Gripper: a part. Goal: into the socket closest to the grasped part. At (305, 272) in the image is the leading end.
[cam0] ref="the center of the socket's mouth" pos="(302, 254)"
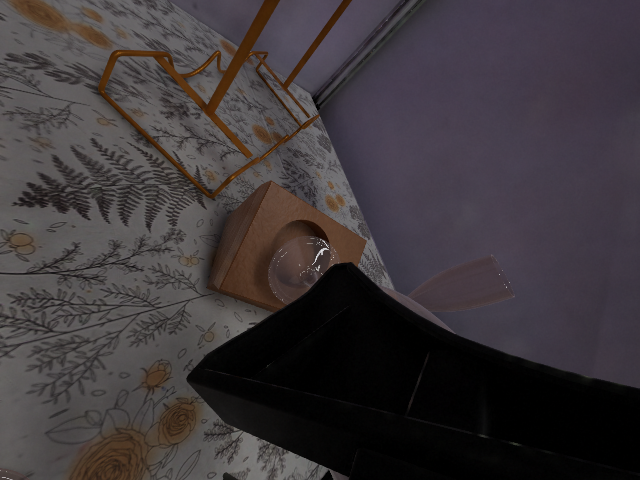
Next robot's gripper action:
Swing the part's back end 14° toward the top of the picture and 12° away from the viewer, pivoting on its leading end. Shift the part 17 mm toward the top of the picture and 7 mm away from the viewer. Then slide it straight in.
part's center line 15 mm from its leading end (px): (309, 277)
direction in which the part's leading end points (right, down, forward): [-0.29, -0.21, 0.93]
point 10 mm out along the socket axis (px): (307, 254)
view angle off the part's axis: 24°
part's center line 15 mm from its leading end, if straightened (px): (313, 274)
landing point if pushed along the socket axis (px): (293, 268)
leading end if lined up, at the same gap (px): (315, 256)
